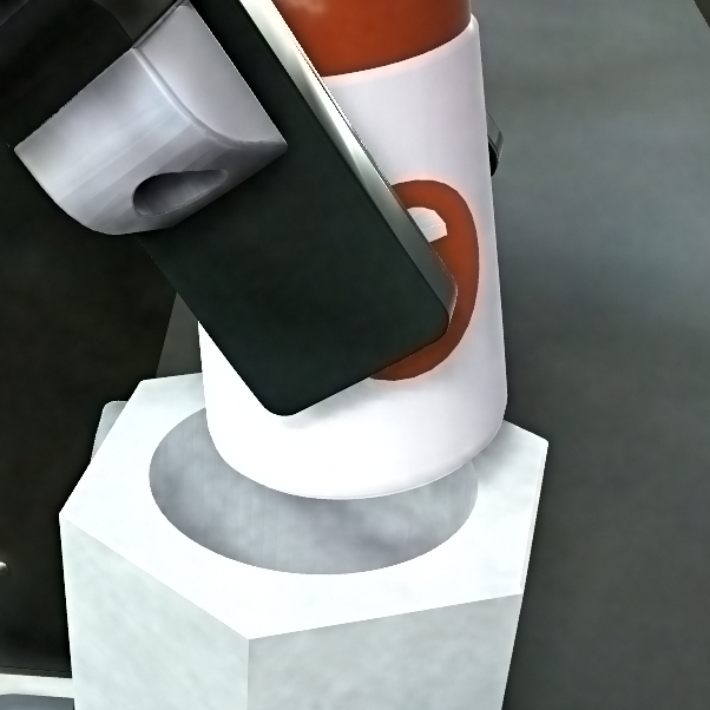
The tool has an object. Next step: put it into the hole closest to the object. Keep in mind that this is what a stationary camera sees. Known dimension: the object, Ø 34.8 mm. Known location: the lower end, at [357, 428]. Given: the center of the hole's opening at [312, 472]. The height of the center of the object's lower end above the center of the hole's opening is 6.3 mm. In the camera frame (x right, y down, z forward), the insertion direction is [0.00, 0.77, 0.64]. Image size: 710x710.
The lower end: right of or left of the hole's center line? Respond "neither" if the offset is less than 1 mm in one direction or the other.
Right

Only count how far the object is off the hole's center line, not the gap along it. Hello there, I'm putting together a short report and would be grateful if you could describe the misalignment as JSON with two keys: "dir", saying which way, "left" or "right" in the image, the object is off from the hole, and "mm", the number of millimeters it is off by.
{"dir": "right", "mm": 4.9}

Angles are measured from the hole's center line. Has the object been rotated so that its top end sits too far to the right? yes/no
no

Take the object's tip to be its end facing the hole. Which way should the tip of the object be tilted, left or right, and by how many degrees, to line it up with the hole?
Left, 8 degrees

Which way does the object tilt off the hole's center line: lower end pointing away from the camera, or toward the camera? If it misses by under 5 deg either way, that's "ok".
ok

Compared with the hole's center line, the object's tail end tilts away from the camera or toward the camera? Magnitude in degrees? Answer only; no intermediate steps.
Away, 1 deg

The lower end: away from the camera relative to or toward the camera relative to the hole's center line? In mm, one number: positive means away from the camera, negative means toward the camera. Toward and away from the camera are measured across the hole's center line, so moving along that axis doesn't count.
0.7
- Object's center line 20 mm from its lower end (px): [344, 271]
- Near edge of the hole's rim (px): [303, 574]
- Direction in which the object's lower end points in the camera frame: [0.14, 0.79, 0.60]
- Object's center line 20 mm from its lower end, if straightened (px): [370, 273]
